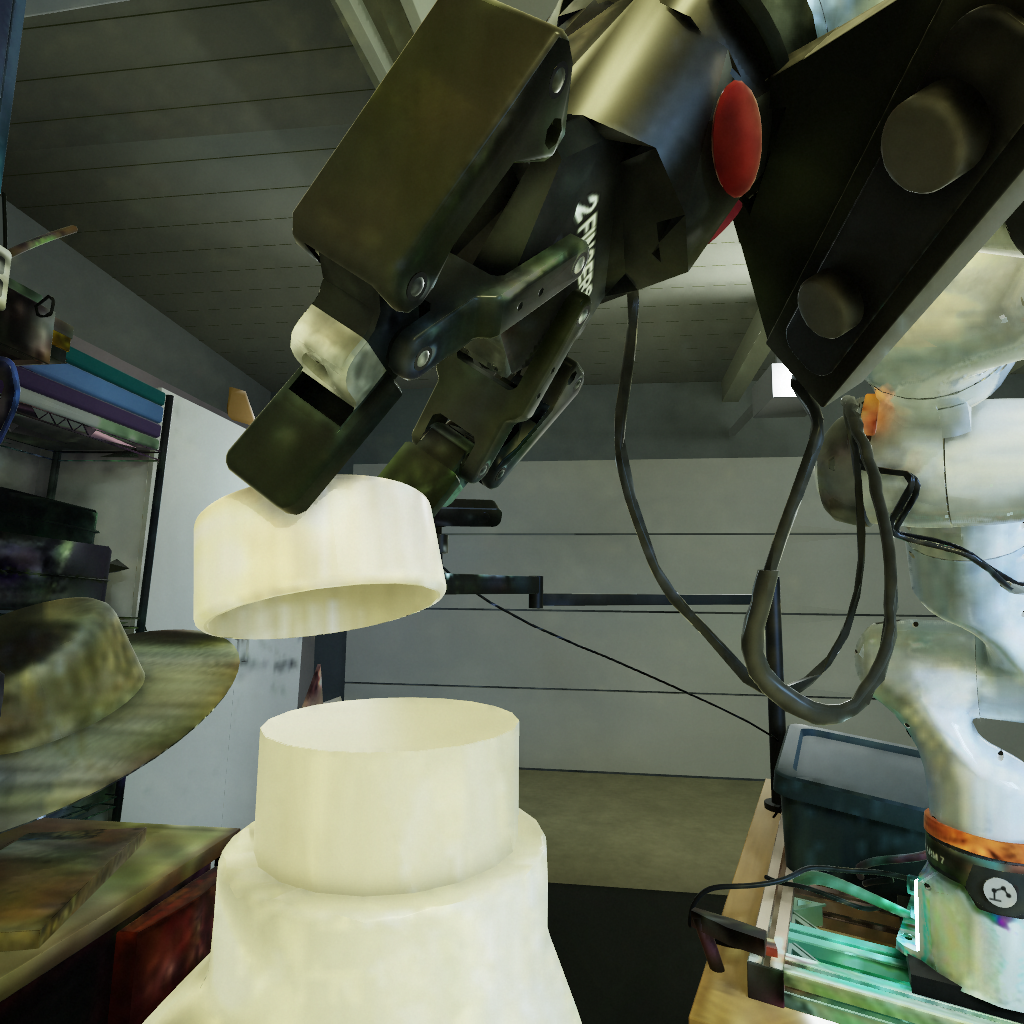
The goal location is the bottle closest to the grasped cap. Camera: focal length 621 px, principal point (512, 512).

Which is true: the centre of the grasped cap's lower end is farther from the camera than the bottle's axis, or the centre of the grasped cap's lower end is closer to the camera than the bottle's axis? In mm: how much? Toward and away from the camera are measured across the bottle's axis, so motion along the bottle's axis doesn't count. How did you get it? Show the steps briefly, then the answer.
Leading end at (328, 614), bottle at (394, 719)
Gap along the axis ≈ 22.0 mm
Pushed straight on, it lands at (324, 702)
Its miss has a component of 19.9 px farther from the camera
Scale that way ≈ 0.83 px/mm
Offset = 19.9 / 0.83 = 24.0 mm
So: Farther, 24.0 mm
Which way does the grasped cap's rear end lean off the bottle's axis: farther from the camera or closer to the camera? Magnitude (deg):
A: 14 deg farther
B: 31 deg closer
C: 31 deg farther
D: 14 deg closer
A
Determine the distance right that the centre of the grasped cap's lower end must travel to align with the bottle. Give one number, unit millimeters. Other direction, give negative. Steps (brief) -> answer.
Leading end at (328, 614), bottle at (394, 719)
Gap along the axis ≈ 22.0 mm
Pushed straight on, it lands at (324, 702)
Its miss has a component of 69.9 px left
Scale that way ≈ 4.33 px/mm
Offset = 69.9 / 4.33 = 16.1 mm
So: 16.1
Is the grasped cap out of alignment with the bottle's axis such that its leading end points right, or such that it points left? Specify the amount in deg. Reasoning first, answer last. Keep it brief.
Leading end at (328, 614)
20 mm back along its center line: (321, 540)
If it were straight, that would be at (332, 536)
The difference has a component of 11.9 px left
At about 3.94 px/mm, that's 11.9 / 3.94 = 3.0 mm
Its rear end leans asin(3.0 / 20) = 9° that way, so its leading end points right
So: Right, 9 deg
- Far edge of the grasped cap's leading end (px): (336, 633)
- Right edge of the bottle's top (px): (516, 714)
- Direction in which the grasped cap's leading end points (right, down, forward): [0.19, 0.93, -0.30]
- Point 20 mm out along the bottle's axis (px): (397, 628)
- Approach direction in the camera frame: [-0.01, 0.99, -0.12]
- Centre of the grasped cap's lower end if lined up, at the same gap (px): (397, 619)
